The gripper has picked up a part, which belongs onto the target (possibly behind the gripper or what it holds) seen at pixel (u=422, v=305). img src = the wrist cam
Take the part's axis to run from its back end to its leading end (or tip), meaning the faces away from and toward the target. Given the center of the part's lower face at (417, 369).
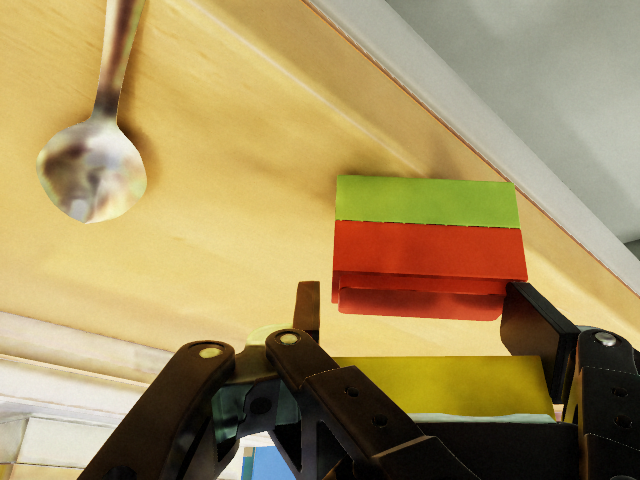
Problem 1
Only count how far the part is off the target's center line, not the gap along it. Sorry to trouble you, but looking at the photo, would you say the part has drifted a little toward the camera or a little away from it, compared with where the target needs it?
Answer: toward
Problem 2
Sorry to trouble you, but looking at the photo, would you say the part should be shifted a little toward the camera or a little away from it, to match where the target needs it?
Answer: away
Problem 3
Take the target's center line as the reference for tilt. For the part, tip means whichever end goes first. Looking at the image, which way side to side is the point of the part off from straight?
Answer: Left
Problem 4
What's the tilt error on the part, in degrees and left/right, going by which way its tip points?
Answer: 4° left
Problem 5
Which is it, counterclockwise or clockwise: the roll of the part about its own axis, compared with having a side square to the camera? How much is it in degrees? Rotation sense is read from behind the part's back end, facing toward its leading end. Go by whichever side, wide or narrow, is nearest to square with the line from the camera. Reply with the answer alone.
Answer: 12° clockwise
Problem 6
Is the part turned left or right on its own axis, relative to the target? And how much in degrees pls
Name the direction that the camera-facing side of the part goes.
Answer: 1° right
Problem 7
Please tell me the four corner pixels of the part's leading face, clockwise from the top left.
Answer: (313, 356), (542, 355), (503, 380), (312, 382)
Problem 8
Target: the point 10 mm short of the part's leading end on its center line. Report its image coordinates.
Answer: (421, 403)
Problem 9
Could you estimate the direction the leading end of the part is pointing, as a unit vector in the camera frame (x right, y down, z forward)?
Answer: [-0.01, -0.88, 0.48]
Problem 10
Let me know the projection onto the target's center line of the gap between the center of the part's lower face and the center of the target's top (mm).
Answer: 25
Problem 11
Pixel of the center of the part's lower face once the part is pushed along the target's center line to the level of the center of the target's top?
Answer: (415, 292)
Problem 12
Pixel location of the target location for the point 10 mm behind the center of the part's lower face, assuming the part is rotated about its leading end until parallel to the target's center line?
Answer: (418, 403)
